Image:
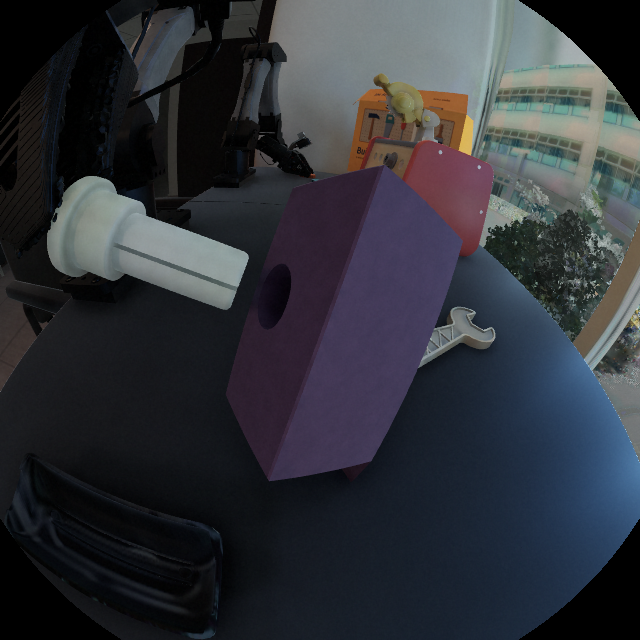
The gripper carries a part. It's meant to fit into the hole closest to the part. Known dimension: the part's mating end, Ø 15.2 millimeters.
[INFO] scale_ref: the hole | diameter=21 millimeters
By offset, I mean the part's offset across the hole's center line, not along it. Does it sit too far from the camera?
No.
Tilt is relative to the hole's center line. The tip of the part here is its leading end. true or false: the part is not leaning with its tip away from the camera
true
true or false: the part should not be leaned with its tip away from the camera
false
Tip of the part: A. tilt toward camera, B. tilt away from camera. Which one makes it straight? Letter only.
B
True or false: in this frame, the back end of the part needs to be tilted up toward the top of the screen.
False
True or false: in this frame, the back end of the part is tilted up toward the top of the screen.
True
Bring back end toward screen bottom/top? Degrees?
Toward screen bottom, 4.6°
